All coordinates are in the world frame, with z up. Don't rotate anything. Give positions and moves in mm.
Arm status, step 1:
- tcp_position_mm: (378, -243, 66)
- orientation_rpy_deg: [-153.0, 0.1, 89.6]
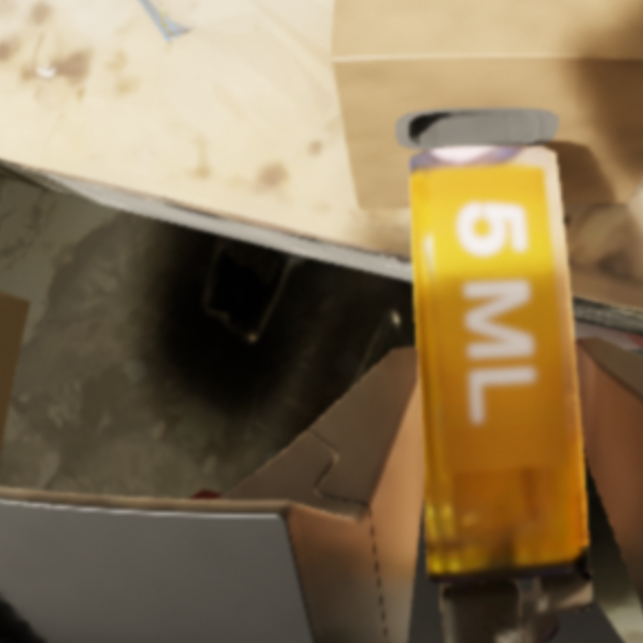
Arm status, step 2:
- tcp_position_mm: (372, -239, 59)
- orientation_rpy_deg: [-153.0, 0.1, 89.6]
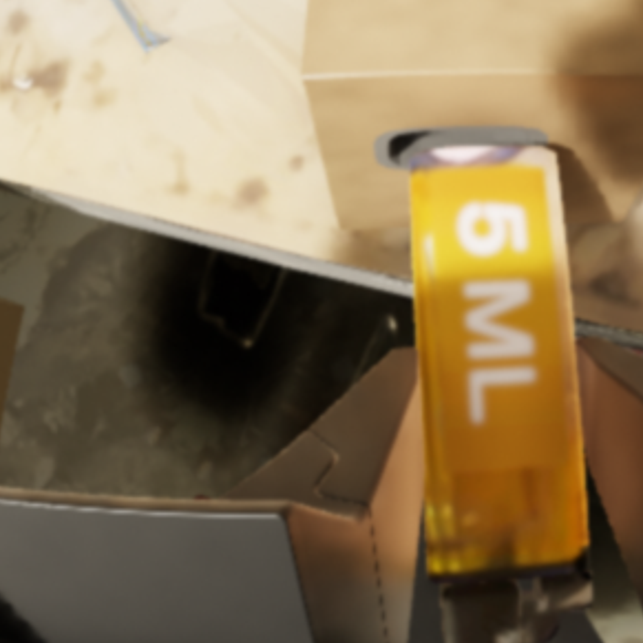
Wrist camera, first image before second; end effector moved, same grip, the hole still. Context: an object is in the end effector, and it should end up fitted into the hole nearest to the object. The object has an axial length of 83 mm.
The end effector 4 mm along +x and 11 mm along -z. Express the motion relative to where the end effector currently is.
(4, 0, -11)

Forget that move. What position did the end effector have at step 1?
(378, -243, 66)
